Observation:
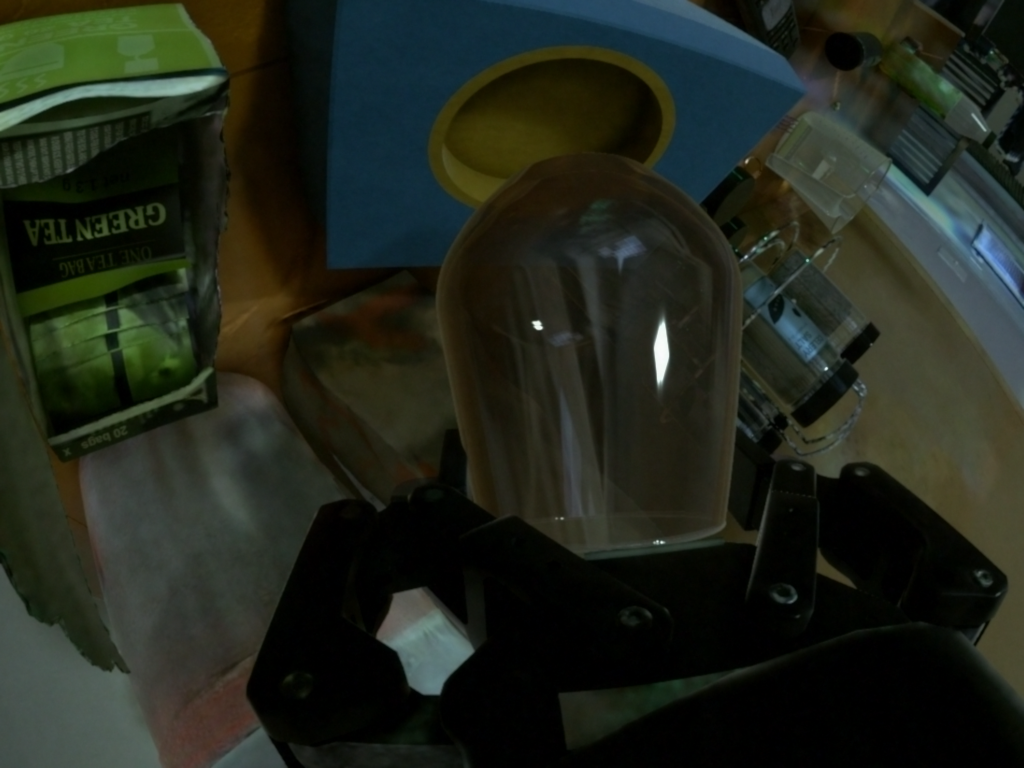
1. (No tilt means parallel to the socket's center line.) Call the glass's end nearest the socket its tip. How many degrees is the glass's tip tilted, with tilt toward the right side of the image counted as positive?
9°

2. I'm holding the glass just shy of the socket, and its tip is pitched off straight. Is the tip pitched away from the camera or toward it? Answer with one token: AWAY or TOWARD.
TOWARD

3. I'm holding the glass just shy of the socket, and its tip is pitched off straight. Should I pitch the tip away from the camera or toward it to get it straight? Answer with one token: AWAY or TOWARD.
AWAY

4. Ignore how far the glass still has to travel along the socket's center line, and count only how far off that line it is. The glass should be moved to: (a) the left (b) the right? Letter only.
a

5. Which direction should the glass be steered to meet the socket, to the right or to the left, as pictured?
It should be steered to the left.

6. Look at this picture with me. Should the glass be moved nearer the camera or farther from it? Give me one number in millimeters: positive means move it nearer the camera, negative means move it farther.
+1 mm

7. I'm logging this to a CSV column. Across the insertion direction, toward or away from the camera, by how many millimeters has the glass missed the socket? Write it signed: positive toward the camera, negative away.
-1

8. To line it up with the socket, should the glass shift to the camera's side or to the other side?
the camera's side
